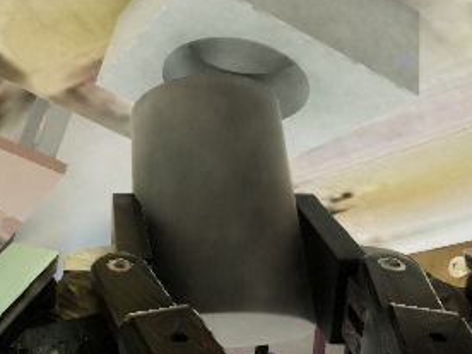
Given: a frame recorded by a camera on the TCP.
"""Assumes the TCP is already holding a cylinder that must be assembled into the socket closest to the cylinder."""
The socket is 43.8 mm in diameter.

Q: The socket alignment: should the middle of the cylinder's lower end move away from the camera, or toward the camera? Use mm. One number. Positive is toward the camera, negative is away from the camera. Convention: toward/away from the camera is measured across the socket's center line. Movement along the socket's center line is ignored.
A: +1.1
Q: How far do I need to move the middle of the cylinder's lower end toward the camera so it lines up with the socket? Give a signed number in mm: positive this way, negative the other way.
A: +1.1
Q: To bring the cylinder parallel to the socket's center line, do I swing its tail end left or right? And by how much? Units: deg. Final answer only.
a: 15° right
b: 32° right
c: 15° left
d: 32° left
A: c
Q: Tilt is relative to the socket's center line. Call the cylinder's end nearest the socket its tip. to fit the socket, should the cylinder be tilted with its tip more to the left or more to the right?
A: right
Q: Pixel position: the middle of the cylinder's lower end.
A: (203, 113)
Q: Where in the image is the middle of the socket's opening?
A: (233, 84)
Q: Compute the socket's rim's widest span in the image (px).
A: 149
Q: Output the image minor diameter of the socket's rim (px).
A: 85
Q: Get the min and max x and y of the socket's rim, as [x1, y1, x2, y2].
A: [162, 37, 309, 124]
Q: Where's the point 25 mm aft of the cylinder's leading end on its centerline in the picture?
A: (211, 192)
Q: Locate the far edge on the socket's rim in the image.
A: (224, 121)
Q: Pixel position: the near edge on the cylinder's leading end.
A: (211, 72)
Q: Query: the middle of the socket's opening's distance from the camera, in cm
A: 18.5 cm
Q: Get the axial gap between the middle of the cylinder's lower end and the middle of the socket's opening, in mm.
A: 11.4
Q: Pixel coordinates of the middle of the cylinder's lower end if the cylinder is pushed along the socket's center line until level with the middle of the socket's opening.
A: (210, 82)
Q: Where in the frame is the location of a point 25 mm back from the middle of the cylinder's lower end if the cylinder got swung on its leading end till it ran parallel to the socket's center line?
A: (186, 188)
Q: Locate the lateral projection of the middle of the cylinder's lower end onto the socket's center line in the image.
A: (226, 116)
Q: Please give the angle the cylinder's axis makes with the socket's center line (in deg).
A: 15
